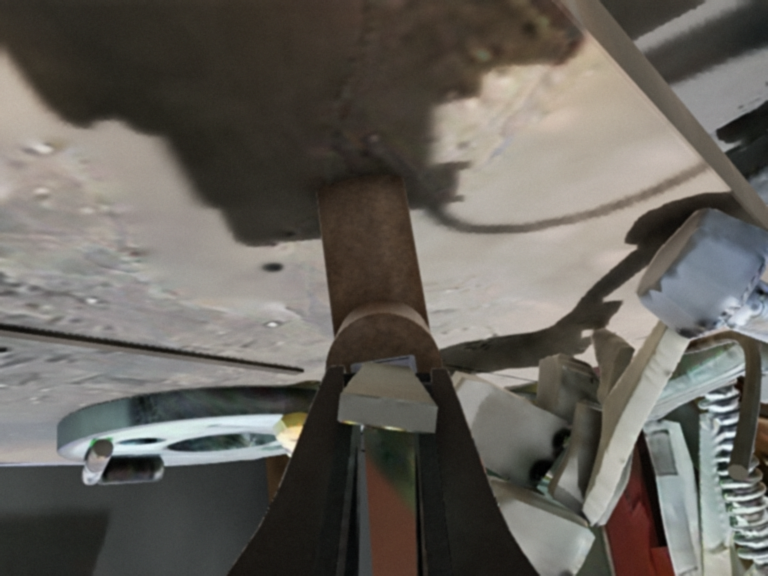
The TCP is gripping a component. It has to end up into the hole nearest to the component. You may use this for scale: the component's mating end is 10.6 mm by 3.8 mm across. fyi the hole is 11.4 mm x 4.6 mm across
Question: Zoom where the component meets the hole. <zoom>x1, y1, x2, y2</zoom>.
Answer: <zoom>330, 330, 470, 470</zoom>
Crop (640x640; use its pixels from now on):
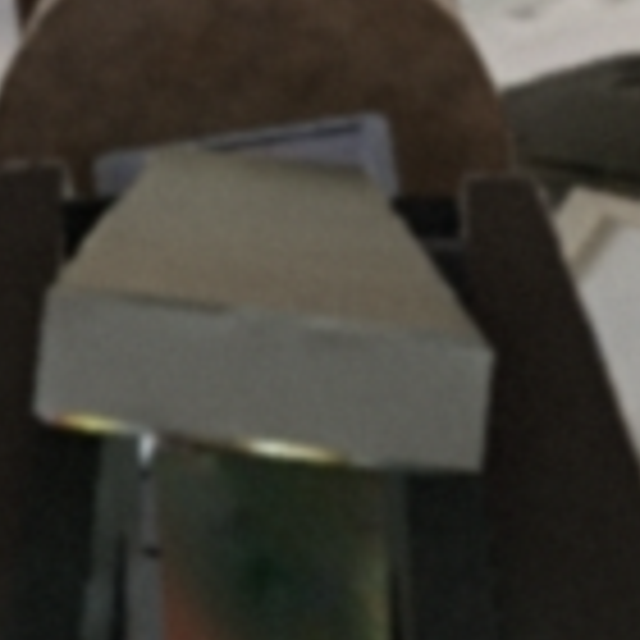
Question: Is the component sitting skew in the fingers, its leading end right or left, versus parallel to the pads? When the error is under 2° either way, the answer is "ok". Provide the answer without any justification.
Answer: ok
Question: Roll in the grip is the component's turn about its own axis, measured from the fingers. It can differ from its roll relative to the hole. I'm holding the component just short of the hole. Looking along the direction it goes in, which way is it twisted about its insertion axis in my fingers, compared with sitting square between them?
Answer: Clockwise
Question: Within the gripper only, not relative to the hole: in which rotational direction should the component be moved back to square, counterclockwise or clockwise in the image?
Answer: Counterclockwise
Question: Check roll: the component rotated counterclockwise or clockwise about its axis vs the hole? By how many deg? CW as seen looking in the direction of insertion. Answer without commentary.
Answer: Clockwise, 14.6°
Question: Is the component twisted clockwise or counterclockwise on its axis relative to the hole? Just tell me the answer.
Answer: Clockwise
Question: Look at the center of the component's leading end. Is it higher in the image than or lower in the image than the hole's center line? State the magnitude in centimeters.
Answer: Higher, 0.03 cm
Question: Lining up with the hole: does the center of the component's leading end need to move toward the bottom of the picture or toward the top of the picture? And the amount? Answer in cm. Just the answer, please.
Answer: Down, 0.03 cm
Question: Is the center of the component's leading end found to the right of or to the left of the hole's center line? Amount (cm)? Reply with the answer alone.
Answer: Right, 0.04 cm
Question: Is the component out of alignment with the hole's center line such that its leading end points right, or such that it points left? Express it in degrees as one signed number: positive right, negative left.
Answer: 0.2
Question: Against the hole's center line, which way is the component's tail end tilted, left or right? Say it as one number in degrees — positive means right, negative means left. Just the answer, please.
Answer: -0.2
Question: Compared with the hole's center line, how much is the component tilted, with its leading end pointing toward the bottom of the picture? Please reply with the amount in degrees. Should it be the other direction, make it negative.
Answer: 5.8
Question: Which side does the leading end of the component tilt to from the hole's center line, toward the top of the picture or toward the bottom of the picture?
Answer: Down
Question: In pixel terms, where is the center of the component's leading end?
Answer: (258, 199)
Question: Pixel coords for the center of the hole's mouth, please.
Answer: (247, 192)
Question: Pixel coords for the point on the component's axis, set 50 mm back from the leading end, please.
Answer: (258, 371)
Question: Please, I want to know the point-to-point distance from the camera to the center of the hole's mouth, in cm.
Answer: 14.1 cm
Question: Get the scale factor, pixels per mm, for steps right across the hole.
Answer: 22.7
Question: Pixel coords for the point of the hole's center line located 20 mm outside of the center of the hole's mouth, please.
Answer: (248, 295)
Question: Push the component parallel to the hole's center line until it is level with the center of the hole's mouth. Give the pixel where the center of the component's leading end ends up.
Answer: (257, 185)
